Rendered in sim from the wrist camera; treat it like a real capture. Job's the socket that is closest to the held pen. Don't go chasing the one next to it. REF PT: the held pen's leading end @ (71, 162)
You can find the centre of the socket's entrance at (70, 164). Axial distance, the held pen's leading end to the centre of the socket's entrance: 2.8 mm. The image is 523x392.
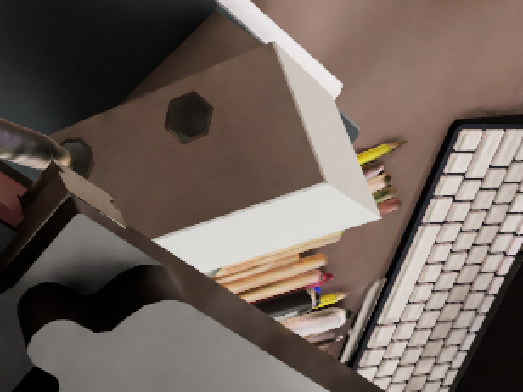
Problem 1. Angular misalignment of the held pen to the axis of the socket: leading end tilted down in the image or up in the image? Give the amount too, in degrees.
up, 1.2°

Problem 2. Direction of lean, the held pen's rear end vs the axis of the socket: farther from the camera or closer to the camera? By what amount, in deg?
closer, 0.9°

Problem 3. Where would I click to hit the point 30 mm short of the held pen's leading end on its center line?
(13, 142)

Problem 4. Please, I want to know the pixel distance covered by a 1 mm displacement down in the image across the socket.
3.4

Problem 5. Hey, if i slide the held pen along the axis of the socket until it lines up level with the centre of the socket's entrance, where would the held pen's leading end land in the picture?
(76, 163)

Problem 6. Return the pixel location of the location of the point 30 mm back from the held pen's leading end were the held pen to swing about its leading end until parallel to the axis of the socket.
(12, 139)

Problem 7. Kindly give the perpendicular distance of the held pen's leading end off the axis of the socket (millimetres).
1.9 mm
